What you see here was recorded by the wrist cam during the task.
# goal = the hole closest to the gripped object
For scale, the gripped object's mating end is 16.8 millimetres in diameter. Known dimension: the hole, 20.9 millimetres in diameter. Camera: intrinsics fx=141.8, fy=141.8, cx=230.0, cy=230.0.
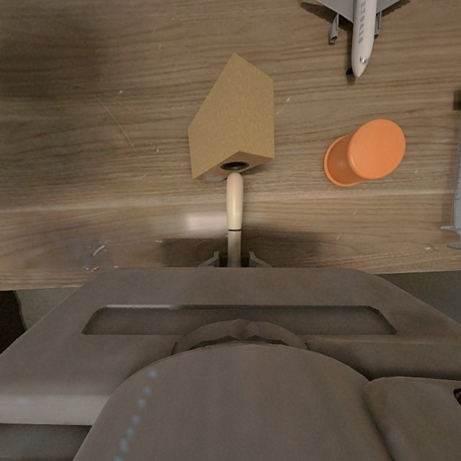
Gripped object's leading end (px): [235, 172]
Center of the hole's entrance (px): [234, 166]
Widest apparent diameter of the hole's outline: 24 px
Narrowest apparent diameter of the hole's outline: 7 px
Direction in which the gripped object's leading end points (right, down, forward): [0.01, -0.99, -0.17]
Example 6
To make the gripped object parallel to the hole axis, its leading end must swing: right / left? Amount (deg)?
Left, 4 degrees
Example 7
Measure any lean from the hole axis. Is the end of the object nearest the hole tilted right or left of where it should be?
right
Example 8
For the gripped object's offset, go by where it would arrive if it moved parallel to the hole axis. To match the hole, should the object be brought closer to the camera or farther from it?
Closer
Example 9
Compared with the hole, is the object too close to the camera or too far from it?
Too far
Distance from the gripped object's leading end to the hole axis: 14.3 mm
